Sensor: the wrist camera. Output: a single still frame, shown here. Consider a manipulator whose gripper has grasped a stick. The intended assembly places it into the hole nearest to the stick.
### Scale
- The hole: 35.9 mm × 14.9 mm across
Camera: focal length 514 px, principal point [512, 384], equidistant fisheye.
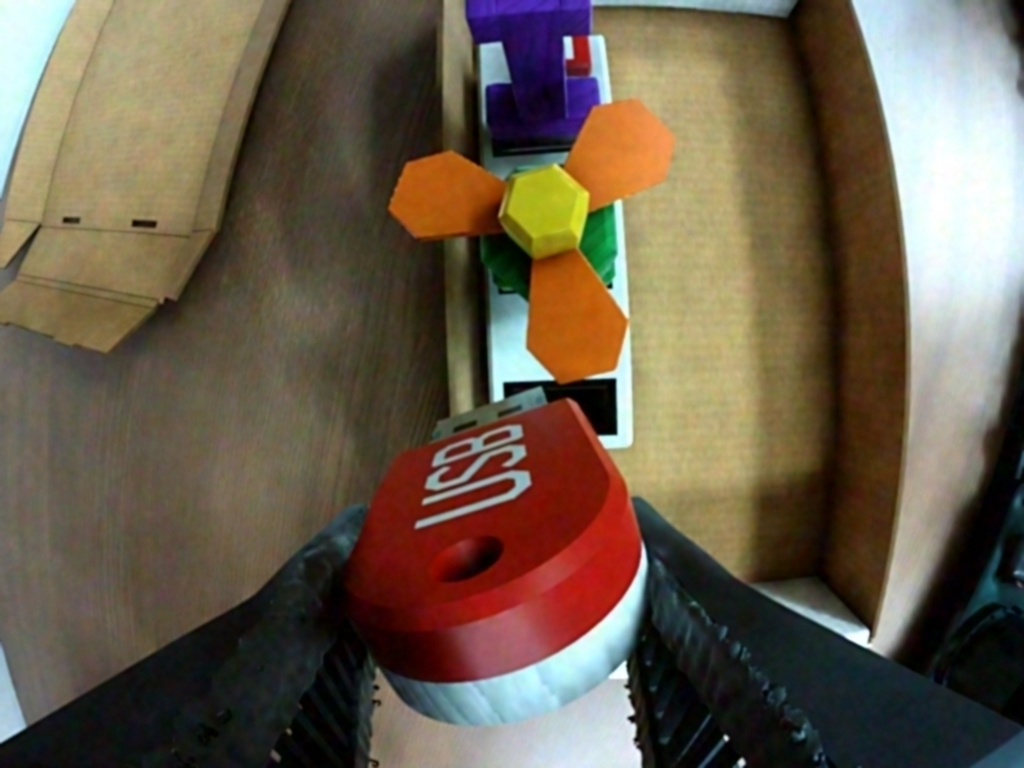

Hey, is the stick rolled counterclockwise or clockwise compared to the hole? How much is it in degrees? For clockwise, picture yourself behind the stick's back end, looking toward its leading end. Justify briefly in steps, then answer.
Across its leading end, its midline runs from [445, 438] to [546, 404]
Matched to the hole, that would run from [441, 424] to [549, 418]
So it's rolled about 16° counterclockwise
Answer: counterclockwise, 16°
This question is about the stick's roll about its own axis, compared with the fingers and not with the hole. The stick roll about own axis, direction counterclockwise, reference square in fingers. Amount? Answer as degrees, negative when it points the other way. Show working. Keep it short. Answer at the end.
Across its leading end, its midline runs from [445, 438] to [546, 404]
Square in the fingers, that would run from [441, 423] to [549, 420]
So it's rolled about 18° counterclockwise
Answer: 18
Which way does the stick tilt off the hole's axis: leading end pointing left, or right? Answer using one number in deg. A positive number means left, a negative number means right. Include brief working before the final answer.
Leading end at [495, 421]
50 mm back along its center line: [495, 486]
If it were straight, that would be at [461, 456]
The difference has a component of 33.2 px right
At about 4.55 px/mm, that's 33.2 / 4.55 = 7.3 mm
Its back end leans asin(7.3 / 50) = 8° that way, so its leading end points left
Answer: 8
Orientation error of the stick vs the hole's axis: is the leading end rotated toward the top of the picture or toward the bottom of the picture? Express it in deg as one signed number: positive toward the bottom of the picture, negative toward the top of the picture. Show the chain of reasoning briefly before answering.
Leading end at [495, 421]
50 mm back along its center line: [495, 486]
If it were straight, that would be at [461, 456]
The difference has a component of 29.0 px toward the bottom of the picture
At about 4.46 px/mm, that's 29.0 / 4.46 = 6.5 mm
Its back end leans asin(6.5 / 50) = 7° that way, so its leading end points toward the top of the picture
Answer: -7
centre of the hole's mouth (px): [560, 408]
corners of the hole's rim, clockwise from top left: [508, 386], [611, 382], [612, 430], [510, 433]
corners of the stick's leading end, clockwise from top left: [437, 420], [540, 385], [552, 422], [452, 456]
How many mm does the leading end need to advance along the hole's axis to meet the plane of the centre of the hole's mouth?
Can't tell exactly when looking along the axis: about 19 to 39 mm. A side view would help.
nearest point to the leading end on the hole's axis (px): [558, 423]
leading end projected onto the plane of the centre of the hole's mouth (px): [509, 407]
